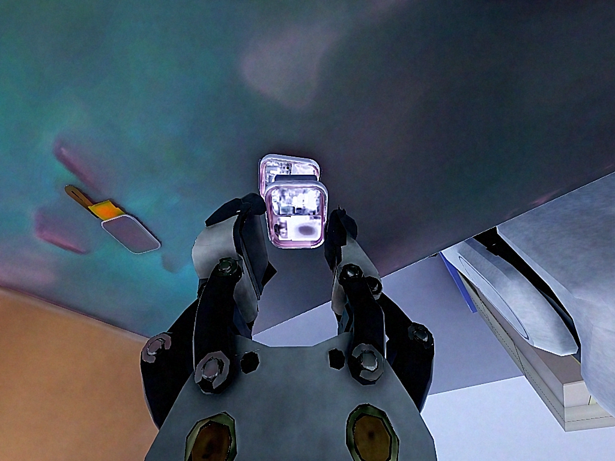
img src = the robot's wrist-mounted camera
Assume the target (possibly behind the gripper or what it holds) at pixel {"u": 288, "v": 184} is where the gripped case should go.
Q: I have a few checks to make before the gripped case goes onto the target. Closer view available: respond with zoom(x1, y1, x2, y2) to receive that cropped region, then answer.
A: zoom(240, 130, 360, 250)
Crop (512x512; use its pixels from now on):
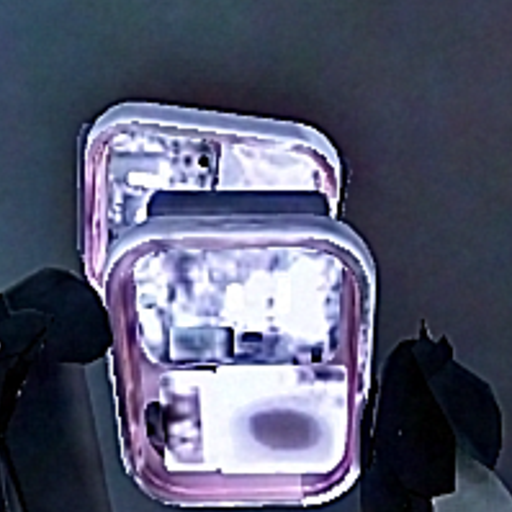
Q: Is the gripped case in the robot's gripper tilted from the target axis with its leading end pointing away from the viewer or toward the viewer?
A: Away
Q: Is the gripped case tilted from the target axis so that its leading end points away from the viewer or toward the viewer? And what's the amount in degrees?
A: Away, 5°
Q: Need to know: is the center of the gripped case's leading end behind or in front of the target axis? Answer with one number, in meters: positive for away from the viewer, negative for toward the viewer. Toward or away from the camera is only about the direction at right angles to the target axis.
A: 0.004
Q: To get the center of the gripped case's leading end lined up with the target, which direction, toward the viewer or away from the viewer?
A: Toward
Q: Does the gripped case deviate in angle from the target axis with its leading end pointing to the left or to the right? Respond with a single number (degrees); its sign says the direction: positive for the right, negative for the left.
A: 1
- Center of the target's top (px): (208, 232)
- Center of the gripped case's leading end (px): (243, 344)
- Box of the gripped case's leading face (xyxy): [119, 187, 356, 474]
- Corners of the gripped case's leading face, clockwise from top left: (119, 188), (356, 187), (345, 472), (150, 474)
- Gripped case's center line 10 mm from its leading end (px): (241, 376)
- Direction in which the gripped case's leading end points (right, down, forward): [-0.02, -0.54, 0.84]
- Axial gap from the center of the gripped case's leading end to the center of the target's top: 0.031 m
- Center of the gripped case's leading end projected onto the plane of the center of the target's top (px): (246, 255)
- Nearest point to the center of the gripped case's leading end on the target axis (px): (198, 320)
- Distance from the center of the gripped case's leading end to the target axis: 0.008 m
